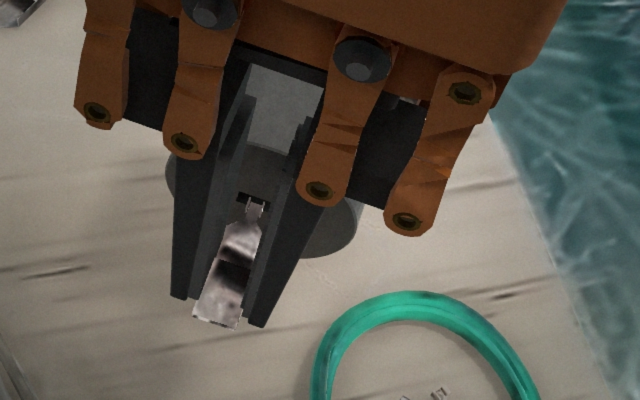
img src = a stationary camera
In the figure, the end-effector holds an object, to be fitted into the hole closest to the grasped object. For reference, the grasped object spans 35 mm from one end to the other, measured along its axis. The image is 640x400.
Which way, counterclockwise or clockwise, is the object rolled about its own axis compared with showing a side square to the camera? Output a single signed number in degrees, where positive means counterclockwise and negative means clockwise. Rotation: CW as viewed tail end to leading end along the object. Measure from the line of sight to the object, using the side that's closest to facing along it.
2.6
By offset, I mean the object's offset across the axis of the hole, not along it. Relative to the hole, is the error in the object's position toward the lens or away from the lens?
Toward the lens
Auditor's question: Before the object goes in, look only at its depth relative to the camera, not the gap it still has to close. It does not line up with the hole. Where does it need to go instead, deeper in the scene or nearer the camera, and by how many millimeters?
Deeper in the scene, 3.9 mm
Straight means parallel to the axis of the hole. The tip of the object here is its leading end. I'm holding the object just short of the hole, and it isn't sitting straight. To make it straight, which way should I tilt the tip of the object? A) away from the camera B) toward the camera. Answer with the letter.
A
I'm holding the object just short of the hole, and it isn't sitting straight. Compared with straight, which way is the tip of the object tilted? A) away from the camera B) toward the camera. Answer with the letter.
B
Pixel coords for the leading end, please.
(256, 201)
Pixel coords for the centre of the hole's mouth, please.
(259, 203)
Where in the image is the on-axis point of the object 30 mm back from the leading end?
(220, 304)
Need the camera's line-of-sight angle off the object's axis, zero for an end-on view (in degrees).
72.9°
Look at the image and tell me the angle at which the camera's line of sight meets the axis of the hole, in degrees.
59.4°
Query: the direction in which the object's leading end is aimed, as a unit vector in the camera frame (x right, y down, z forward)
[0.30, -0.90, 0.31]
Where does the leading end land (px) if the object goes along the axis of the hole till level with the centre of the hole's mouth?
(259, 195)
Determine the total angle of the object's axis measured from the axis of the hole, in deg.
13.6°
